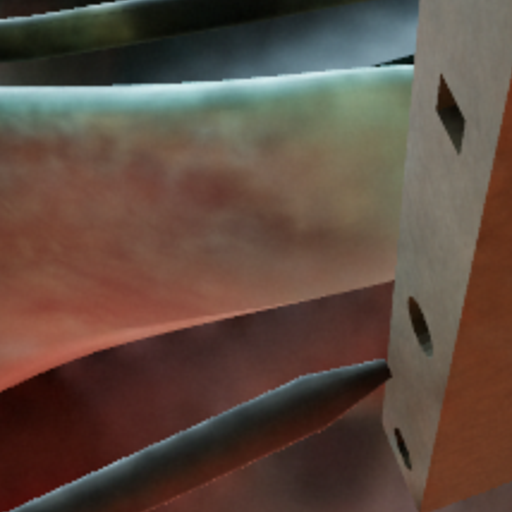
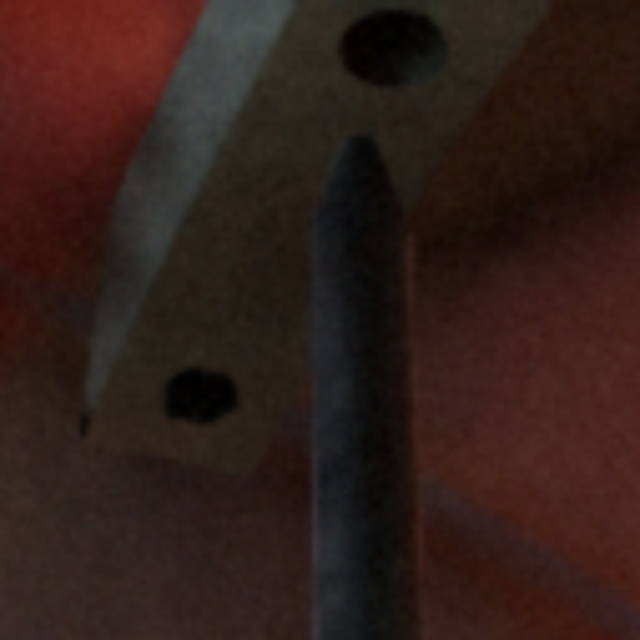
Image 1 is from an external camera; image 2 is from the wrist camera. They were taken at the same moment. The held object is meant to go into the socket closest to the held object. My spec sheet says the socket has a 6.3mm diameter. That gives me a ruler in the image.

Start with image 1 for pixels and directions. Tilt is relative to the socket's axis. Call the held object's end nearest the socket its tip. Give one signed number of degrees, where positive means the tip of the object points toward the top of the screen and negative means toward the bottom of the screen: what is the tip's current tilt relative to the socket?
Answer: 5
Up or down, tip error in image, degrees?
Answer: Up 5°
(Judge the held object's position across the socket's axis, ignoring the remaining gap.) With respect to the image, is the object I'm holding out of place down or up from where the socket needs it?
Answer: down
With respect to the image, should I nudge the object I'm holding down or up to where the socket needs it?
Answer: up
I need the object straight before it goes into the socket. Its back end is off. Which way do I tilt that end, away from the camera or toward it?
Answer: Toward the camera.
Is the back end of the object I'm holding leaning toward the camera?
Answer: No.
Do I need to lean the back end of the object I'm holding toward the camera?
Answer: Yes.
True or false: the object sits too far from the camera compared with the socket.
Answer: True
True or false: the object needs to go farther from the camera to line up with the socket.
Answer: False
